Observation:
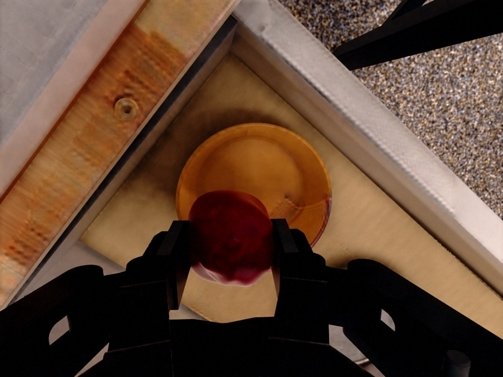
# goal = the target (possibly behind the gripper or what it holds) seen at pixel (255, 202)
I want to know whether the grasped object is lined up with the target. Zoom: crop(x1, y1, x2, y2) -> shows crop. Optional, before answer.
crop(70, 67, 380, 377)
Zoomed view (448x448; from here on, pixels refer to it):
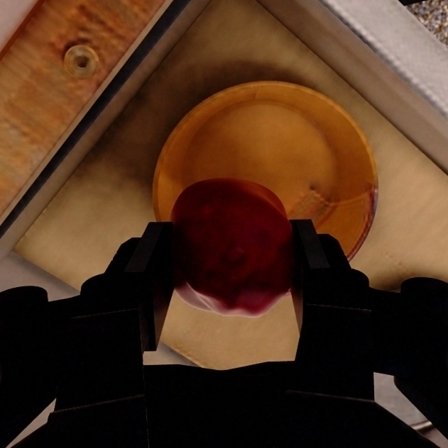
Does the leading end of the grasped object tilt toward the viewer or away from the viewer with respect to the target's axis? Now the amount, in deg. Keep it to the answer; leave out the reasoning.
Toward, 1 degree
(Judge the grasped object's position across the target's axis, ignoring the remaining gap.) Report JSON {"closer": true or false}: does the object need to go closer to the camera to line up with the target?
{"closer": true}
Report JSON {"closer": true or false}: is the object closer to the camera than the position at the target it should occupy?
{"closer": false}
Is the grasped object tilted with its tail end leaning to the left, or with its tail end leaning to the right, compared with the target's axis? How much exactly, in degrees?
Right, 5 degrees
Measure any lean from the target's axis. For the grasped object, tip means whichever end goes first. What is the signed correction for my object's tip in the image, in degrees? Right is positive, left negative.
5°
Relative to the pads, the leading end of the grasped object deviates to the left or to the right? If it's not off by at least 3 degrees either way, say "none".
Left
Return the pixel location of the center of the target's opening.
[267, 196]
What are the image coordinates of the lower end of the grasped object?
[227, 231]
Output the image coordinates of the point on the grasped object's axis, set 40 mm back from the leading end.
[244, 281]
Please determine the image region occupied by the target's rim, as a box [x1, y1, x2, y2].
[159, 87, 373, 292]
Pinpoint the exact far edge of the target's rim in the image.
[288, 292]
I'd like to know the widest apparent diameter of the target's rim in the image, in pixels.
216 px
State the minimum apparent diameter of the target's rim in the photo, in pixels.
204 px
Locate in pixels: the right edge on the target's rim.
[372, 171]
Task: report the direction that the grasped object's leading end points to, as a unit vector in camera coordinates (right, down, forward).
[-0.18, -0.24, 0.96]
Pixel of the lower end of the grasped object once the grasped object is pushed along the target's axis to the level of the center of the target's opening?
[226, 224]
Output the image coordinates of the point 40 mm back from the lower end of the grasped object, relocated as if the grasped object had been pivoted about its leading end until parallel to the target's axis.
[232, 281]
